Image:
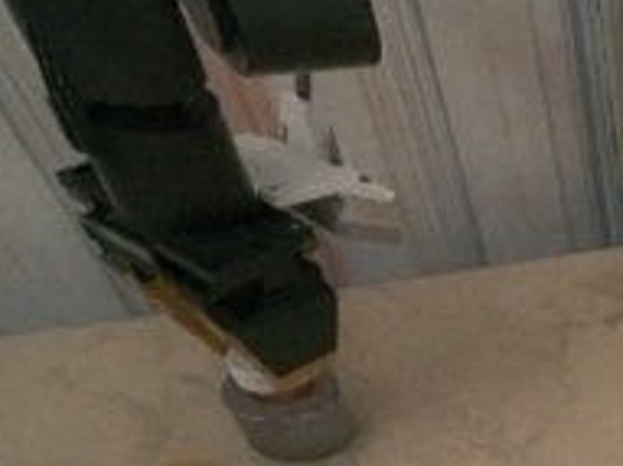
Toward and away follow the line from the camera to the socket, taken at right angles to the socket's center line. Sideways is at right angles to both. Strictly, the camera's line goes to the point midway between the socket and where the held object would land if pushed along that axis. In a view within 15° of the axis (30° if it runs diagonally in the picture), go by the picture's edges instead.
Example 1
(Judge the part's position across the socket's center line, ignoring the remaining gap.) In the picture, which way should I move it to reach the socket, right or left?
right
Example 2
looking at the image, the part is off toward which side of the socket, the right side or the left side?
the left side
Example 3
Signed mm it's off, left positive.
3.6 mm
